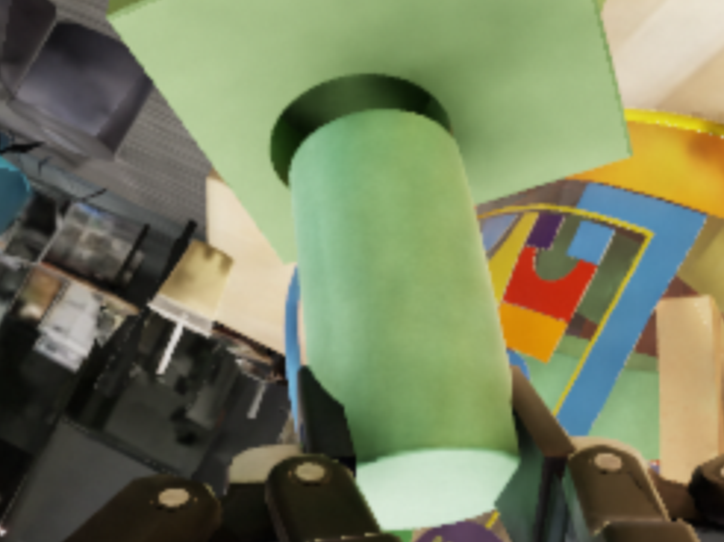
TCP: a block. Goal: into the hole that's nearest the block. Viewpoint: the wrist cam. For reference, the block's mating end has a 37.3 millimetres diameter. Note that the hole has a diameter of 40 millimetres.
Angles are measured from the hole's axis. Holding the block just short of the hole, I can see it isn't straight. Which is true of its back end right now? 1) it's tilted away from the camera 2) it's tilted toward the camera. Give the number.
1
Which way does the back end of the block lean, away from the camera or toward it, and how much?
Away from the camera, 5 degrees.
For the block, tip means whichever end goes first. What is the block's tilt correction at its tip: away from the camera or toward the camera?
The tip needs 5° away from the camera.
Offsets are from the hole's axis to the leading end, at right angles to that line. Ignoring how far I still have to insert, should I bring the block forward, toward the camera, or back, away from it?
I should bring it forward.
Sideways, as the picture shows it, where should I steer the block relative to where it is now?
Further left
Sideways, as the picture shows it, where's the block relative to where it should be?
Too far right
